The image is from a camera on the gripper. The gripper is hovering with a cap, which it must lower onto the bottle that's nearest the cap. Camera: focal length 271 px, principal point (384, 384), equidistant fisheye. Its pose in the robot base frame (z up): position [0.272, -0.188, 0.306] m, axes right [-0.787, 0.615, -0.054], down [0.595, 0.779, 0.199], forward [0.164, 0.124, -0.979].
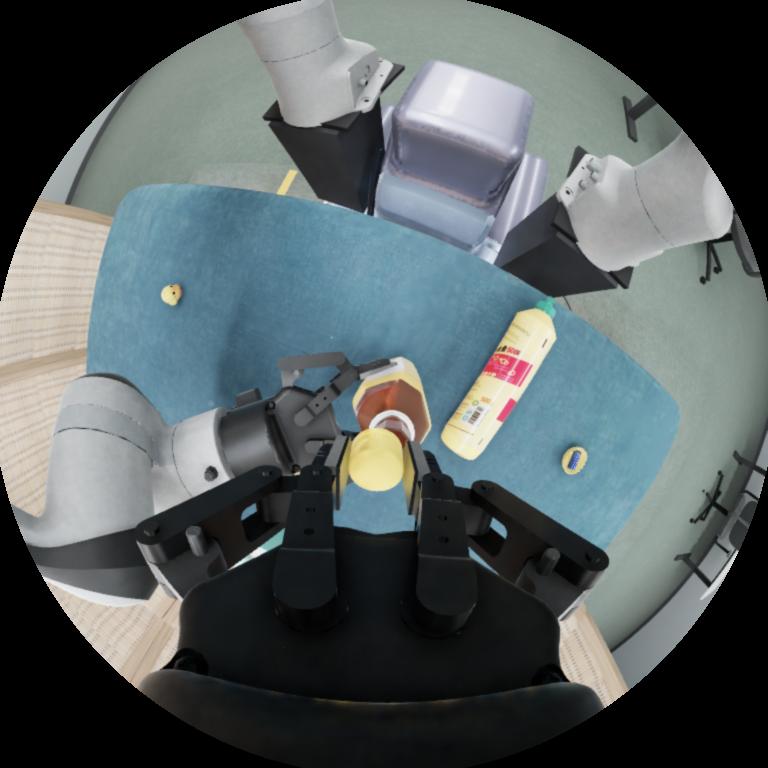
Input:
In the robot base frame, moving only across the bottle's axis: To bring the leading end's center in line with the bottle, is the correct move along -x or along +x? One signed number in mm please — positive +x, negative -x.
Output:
-5.8
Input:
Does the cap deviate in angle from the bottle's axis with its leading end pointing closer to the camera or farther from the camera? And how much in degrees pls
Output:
closer, 10 degrees
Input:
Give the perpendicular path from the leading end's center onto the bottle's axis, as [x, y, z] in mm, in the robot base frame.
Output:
[-5.8, 4.3, 0.0]
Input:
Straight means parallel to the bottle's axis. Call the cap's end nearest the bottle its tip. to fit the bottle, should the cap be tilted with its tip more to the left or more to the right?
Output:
right
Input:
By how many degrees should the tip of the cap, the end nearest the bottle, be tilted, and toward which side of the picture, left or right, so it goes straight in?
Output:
4° to the right
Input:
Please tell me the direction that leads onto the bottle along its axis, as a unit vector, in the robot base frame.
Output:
[0.00, 0.00, -1.00]
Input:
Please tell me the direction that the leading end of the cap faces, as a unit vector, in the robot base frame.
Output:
[-0.07, -0.18, -0.98]
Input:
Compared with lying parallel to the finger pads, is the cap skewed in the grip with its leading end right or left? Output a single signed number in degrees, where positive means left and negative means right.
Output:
1
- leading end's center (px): (377, 449)
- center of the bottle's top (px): (390, 446)
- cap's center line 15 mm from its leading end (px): (377, 466)
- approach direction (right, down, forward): [0.05, -0.20, 0.98]
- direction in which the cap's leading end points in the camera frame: [0.00, -0.38, 0.92]
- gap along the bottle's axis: 3.9 mm
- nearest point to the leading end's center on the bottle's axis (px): (390, 449)
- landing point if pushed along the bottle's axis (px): (378, 446)
